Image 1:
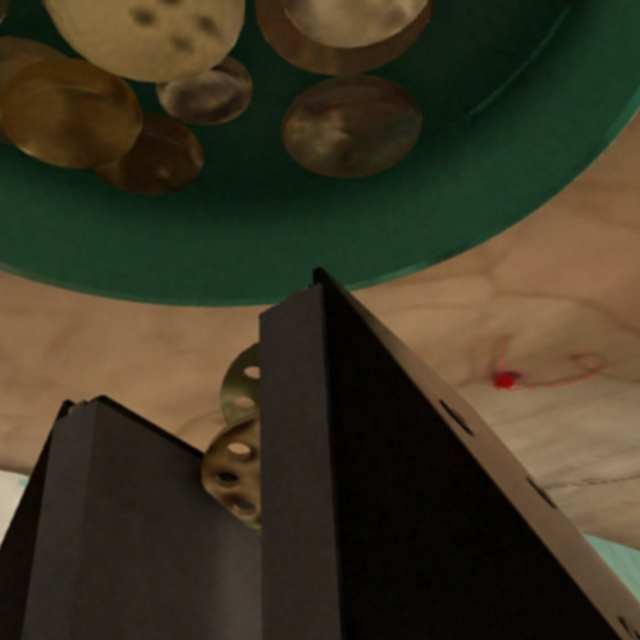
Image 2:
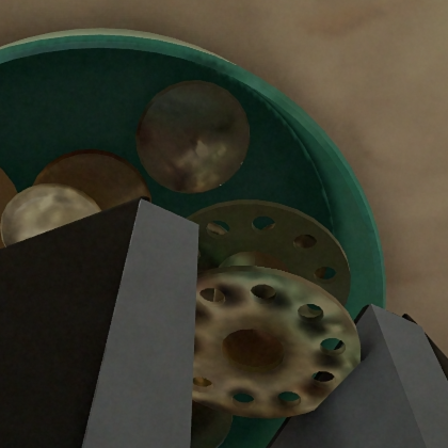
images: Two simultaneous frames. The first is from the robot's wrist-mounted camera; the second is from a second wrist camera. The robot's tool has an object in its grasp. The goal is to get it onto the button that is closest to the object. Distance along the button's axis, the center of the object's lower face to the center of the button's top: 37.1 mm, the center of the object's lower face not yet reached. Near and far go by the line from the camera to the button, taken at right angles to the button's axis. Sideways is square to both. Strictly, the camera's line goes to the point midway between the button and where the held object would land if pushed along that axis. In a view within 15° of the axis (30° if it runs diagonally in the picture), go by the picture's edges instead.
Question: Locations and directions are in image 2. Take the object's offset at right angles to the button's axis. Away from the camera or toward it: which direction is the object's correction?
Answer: Toward the camera.

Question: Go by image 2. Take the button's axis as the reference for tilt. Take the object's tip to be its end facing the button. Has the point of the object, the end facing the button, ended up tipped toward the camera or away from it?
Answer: Toward the camera
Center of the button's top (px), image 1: [351, 136]
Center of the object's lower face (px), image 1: [315, 402]
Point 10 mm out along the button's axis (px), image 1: [356, 202]
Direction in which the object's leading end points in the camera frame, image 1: [0.12, -0.70, 0.70]
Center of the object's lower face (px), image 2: [254, 275]
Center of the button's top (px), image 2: [194, 140]
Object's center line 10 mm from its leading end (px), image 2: [248, 343]
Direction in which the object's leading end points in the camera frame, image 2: [0.11, -0.60, 0.79]
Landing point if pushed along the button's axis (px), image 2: [201, 179]
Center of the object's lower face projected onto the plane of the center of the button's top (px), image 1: [303, 127]
